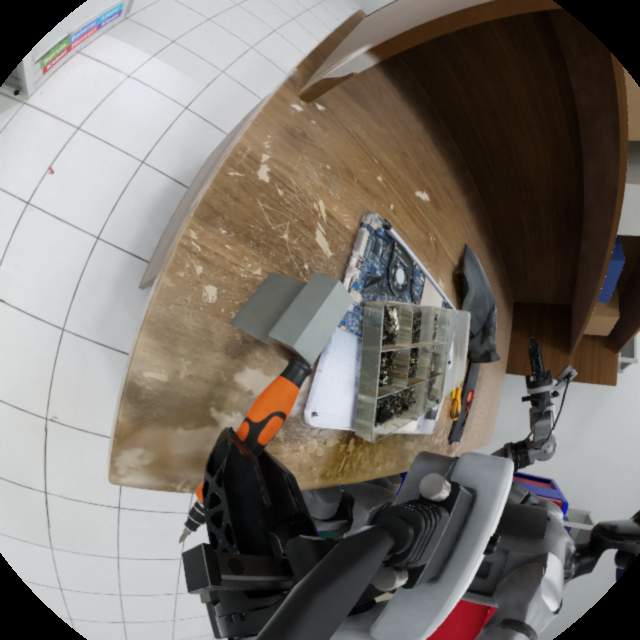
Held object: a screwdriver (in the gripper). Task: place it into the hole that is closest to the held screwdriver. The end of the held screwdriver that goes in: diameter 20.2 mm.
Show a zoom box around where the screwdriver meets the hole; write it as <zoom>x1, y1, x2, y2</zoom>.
<zoom>220, 320, 400, 500</zoom>
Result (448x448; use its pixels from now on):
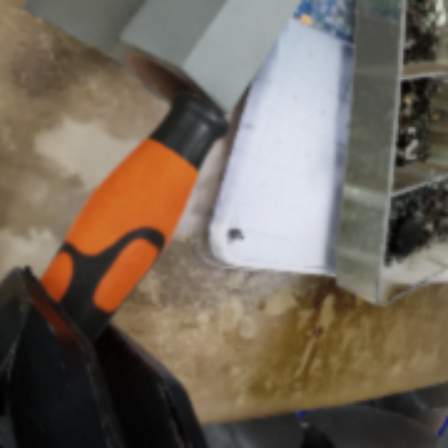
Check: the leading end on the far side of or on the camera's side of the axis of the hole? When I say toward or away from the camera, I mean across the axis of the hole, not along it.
Camera's side
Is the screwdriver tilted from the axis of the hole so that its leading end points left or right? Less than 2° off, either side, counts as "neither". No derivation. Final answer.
neither
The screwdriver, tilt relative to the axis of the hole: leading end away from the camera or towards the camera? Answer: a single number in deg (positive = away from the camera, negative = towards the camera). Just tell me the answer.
-1
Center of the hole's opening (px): (167, 84)
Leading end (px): (205, 107)
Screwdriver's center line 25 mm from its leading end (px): (145, 195)
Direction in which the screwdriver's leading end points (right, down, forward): [0.52, -0.75, 0.40]
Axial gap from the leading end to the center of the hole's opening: 2 mm
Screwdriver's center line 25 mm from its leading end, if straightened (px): (146, 195)
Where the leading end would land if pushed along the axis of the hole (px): (210, 99)
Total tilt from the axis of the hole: 1°
